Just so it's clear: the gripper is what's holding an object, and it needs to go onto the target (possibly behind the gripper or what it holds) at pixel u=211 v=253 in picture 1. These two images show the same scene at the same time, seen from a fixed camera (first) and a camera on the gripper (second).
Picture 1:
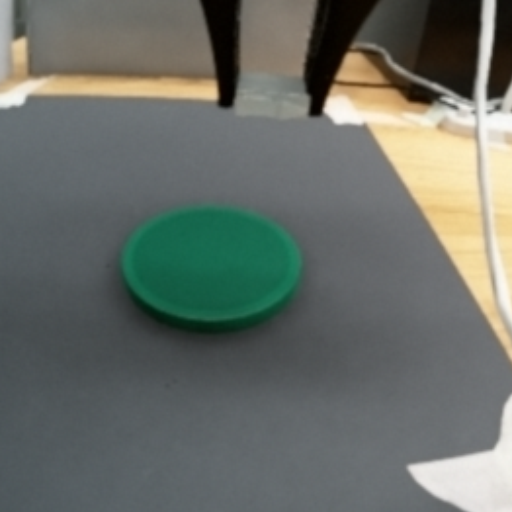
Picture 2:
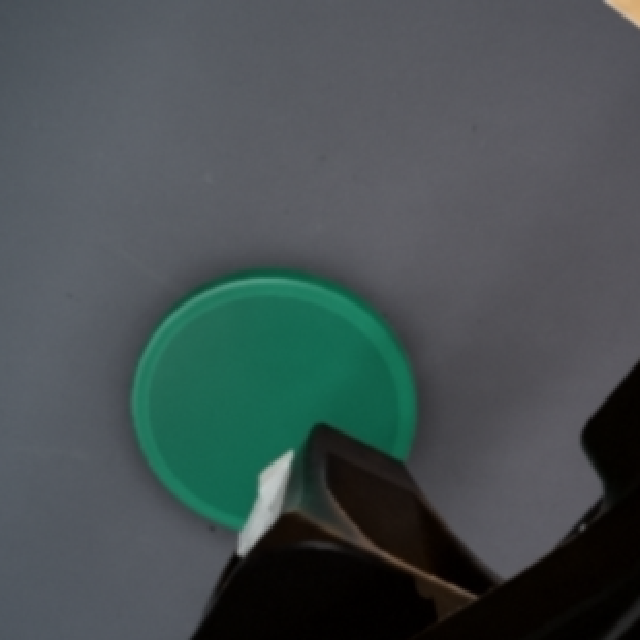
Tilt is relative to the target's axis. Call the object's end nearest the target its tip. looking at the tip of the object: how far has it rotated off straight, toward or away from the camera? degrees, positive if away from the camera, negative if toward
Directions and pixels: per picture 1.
+3°
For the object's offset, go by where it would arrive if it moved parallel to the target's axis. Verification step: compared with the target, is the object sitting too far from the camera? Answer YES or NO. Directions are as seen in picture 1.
NO
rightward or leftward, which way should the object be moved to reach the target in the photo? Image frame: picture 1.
leftward
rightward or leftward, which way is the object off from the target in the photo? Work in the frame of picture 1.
rightward
